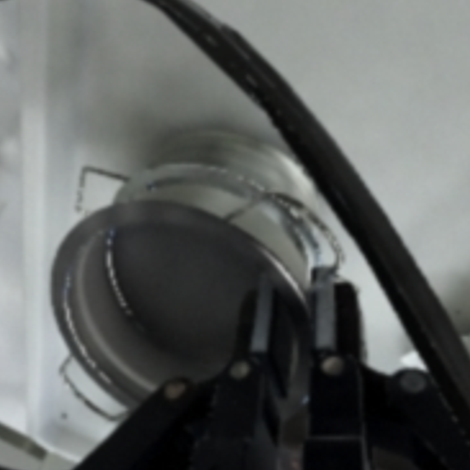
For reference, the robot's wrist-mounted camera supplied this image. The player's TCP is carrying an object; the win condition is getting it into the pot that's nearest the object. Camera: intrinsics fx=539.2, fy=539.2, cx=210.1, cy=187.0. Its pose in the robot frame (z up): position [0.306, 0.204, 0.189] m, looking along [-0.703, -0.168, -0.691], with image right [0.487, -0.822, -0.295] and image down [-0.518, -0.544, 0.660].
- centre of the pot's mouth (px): (210,250)
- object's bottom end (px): (203,281)
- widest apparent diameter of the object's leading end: 218 px
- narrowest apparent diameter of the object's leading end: 169 px
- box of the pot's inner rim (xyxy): [121, 177, 307, 310]
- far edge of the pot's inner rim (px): (191,299)
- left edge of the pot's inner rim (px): (121,215)
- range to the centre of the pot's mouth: 24.4 cm
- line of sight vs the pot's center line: 52 deg
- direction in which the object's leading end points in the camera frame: [0.32, -0.41, 0.86]
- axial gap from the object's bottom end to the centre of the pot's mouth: 28.8 mm
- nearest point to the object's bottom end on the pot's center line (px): (190,302)
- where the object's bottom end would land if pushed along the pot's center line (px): (224,229)
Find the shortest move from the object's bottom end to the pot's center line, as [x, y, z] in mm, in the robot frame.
[-17.3, -3.3, 0.0]
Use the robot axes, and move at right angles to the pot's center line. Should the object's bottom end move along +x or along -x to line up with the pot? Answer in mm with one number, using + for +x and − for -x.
-17.3
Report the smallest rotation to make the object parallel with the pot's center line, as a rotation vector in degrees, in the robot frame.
[11, -14, 0]
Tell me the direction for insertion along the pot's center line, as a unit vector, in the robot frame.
[0.00, 0.00, -1.00]
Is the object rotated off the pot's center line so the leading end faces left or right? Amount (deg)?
right, 6 deg
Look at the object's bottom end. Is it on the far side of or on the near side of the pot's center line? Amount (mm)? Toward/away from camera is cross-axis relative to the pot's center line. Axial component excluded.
near side, 17.5 mm
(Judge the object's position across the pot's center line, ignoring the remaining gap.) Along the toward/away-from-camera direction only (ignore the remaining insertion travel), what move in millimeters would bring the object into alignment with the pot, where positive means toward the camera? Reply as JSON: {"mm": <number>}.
{"mm": -17.5}
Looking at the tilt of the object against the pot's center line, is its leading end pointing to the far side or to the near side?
far side
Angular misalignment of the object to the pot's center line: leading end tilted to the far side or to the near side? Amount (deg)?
far side, 16 deg
